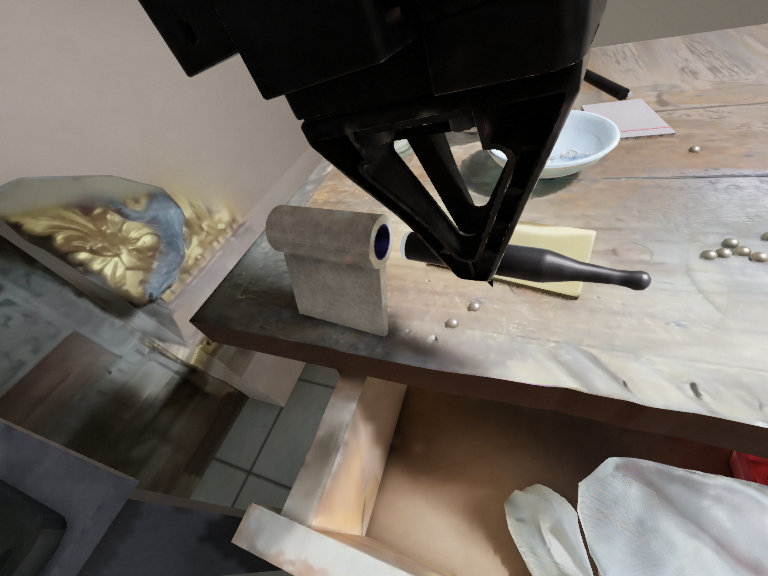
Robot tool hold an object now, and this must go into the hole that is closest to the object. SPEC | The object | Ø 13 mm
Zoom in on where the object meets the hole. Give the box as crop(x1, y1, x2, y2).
crop(350, 180, 450, 280)
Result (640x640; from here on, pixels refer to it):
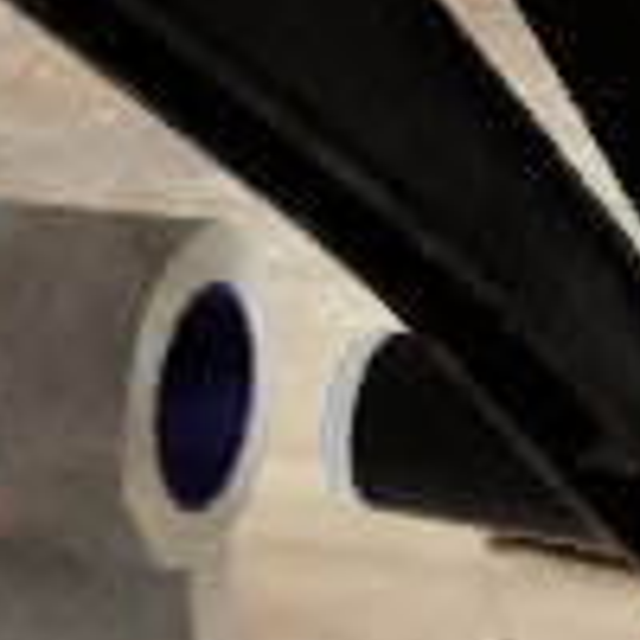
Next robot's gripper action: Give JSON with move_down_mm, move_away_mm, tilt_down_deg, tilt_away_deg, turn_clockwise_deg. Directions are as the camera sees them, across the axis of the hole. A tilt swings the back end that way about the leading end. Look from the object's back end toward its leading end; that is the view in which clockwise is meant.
{"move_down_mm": 0.2, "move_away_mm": 0.6, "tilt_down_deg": -1, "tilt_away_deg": 5, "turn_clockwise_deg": 0}
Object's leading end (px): [345, 414]
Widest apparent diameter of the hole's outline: 211 px
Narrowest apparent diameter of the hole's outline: 89 px
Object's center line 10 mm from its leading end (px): [473, 434]
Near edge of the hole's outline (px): [160, 392]
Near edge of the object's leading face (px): [307, 409]
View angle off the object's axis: 64°
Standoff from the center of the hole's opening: 11 mm
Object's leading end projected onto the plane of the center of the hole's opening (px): [204, 395]
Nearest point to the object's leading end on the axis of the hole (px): [348, 418]
